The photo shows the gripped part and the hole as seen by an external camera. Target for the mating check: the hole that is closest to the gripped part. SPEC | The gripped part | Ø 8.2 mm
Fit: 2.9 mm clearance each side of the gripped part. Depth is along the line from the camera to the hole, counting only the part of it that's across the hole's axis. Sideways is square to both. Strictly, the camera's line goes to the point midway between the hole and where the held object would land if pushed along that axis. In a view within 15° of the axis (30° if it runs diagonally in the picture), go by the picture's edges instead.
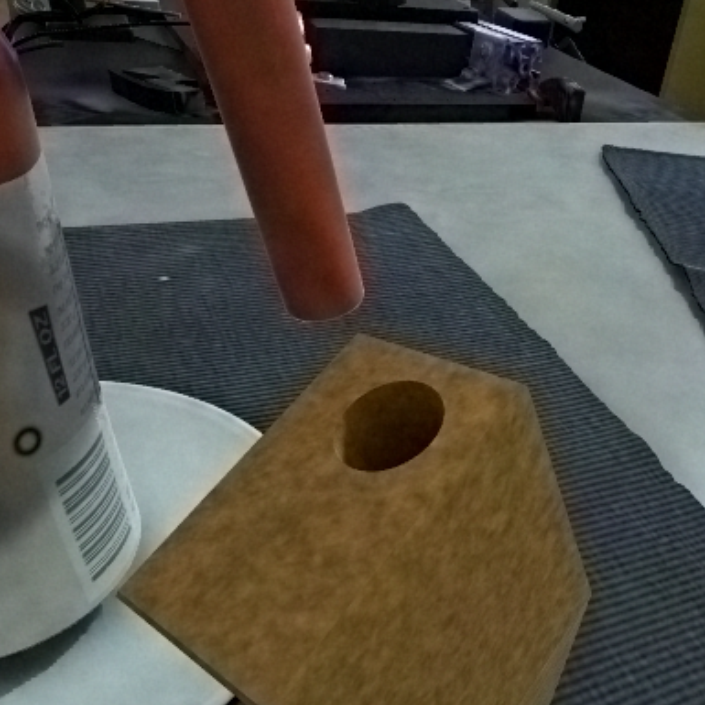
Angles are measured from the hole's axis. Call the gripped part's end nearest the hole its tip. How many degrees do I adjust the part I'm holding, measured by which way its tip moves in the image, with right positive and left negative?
13°

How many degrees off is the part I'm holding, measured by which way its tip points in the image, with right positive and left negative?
-13°

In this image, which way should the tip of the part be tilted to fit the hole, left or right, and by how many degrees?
Right, 13 degrees

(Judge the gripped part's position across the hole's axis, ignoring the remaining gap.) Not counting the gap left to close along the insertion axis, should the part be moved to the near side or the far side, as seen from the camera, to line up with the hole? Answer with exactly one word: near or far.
near

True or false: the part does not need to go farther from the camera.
True

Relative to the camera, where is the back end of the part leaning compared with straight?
Away from the camera

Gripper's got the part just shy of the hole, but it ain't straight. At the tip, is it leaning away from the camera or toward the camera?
Toward

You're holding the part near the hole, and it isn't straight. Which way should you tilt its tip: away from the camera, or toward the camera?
away
